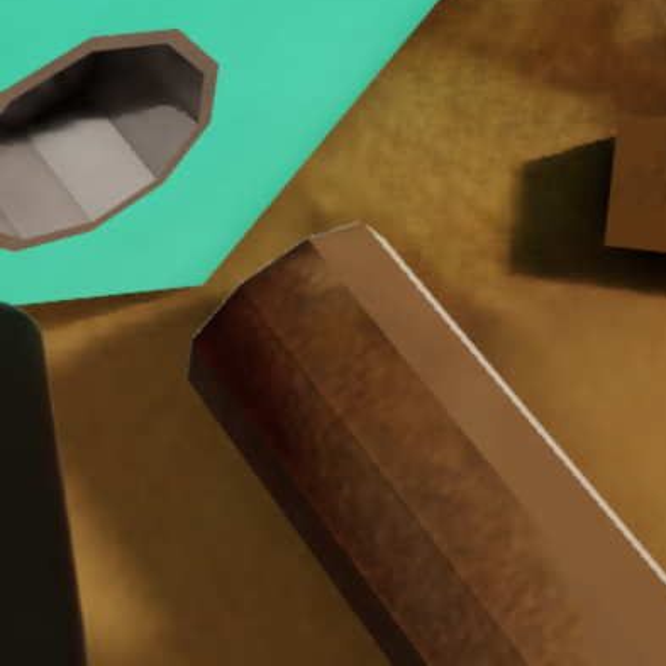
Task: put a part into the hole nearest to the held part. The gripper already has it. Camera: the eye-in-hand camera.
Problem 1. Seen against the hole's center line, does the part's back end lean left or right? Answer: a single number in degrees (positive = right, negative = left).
-1
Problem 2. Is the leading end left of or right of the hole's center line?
right
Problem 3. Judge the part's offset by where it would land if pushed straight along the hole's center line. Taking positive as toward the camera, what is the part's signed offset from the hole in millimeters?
-21 mm
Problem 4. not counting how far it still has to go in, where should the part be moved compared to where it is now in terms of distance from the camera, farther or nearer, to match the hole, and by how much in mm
nearer, 21 mm
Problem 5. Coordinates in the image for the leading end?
[285, 301]
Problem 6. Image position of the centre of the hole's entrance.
[92, 145]
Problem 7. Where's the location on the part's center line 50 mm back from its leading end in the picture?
[499, 577]
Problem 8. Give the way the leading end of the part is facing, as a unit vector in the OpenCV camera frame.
[-0.62, -0.72, 0.30]
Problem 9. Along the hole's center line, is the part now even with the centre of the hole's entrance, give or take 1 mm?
no
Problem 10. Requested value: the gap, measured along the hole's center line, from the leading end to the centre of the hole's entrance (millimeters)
28 mm
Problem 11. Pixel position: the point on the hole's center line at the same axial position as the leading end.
[210, 295]
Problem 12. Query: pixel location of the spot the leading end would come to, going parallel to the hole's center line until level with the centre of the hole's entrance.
[178, 171]
